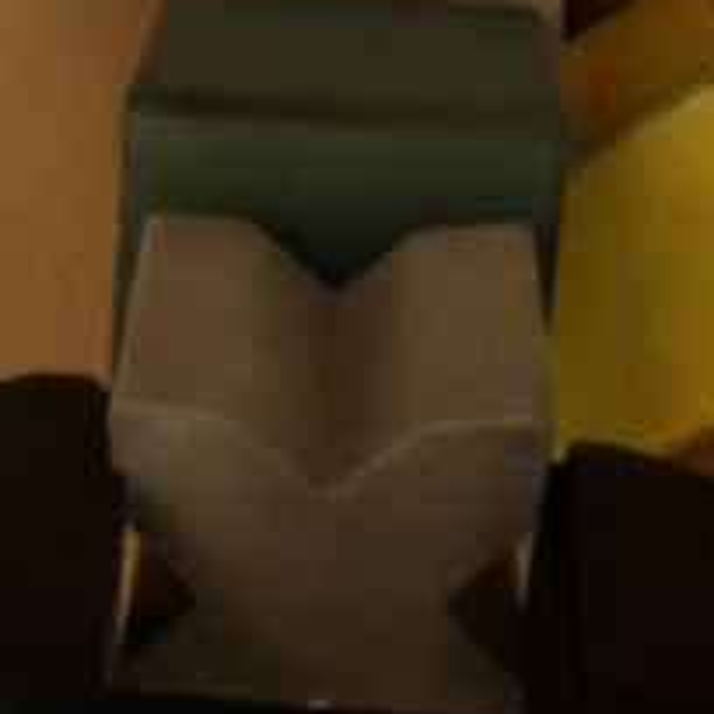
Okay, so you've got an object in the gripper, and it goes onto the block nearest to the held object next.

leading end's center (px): [333, 385]
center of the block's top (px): [331, 323]
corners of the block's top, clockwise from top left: [122, 88], [578, 124], [527, 544], [99, 510]
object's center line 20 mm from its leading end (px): [325, 558]
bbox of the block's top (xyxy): [99, 88, 578, 544]
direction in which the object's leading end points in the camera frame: [0.04, -0.44, 0.90]
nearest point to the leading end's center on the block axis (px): [331, 336]
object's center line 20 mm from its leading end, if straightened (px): [329, 527]
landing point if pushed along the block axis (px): [333, 372]
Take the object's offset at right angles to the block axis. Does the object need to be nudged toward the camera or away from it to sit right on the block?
Toward it
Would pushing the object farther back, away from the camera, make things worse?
Yes
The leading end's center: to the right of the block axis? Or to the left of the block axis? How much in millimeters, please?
right, 0.2 mm
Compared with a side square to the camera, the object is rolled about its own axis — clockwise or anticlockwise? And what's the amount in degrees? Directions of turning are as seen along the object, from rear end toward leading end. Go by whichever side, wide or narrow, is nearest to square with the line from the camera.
0°
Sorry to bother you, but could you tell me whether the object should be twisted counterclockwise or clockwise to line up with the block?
Clockwise
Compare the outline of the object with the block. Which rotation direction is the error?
Counterclockwise
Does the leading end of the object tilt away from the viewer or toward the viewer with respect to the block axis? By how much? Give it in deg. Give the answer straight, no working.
toward, 6°
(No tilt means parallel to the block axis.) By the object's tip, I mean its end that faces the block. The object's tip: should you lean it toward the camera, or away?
away
